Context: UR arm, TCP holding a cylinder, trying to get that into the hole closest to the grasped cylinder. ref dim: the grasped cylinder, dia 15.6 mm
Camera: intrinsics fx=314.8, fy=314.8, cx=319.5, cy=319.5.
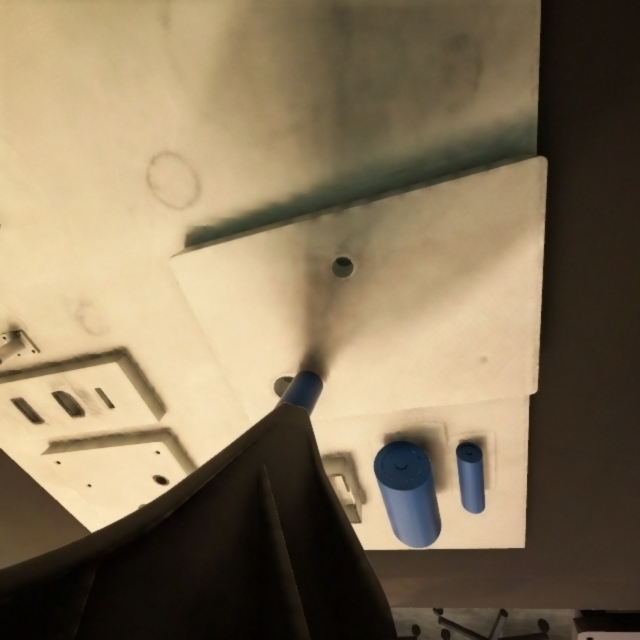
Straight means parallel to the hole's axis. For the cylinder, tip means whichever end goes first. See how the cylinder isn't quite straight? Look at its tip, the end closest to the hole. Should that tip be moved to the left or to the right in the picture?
Left

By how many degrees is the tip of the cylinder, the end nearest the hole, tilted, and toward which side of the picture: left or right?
10° to the right

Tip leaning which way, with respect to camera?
Away from the camera.

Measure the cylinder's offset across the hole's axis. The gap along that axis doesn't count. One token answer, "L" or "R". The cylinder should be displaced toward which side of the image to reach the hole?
L

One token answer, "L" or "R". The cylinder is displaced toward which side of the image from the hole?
R

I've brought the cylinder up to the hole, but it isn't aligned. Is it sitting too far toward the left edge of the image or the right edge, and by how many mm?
The right edge, 9 mm

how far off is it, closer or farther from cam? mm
closer, 10 mm

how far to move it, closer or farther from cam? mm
farther, 10 mm
